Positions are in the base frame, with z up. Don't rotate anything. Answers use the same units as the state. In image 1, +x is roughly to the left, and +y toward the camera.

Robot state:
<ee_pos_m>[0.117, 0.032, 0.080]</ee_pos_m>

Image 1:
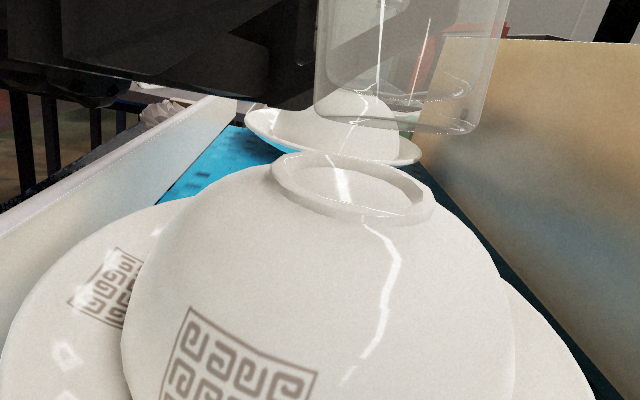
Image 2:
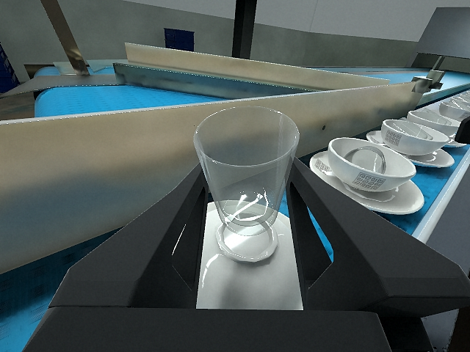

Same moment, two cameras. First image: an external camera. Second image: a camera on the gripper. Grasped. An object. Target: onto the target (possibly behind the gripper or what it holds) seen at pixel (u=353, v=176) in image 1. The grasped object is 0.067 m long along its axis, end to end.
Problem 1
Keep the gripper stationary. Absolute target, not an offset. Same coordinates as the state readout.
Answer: [0.117, 0.032, 0.080]

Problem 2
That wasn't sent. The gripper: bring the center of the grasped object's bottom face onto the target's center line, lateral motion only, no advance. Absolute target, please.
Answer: [0.123, 0.030, 0.080]
